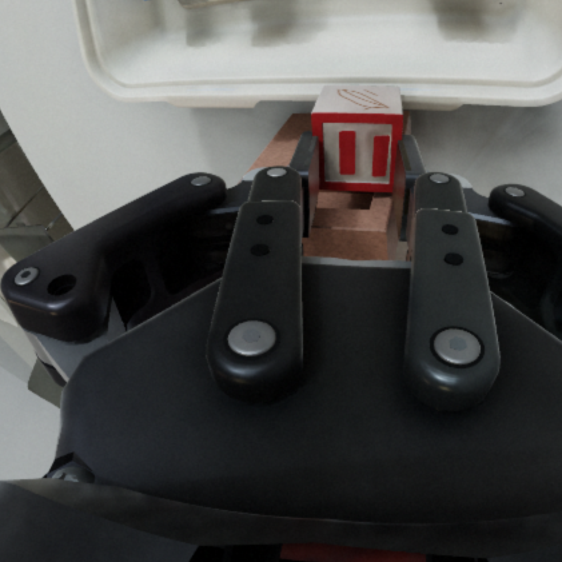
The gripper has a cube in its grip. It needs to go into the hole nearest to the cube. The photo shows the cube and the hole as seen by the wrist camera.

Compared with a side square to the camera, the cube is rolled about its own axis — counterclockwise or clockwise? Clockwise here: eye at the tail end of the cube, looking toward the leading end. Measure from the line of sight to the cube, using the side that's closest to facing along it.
Clockwise
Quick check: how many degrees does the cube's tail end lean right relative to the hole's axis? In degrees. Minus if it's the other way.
+6
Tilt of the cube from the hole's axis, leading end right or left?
Left
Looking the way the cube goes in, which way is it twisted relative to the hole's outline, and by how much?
Counterclockwise, 8°
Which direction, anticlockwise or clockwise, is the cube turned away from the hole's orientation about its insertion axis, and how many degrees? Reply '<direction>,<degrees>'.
anticlockwise,8
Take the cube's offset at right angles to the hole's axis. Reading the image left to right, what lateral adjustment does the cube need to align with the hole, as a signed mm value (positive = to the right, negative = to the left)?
-10.7 mm
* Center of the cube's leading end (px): [359, 170]
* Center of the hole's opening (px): [333, 181]
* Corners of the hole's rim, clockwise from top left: [304, 158], [383, 159], [369, 209], [277, 205]
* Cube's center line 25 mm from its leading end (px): [359, 110]
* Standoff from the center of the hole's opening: 3.7 mm
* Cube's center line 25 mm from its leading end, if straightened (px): [352, 111]
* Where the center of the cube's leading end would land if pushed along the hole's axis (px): [360, 178]
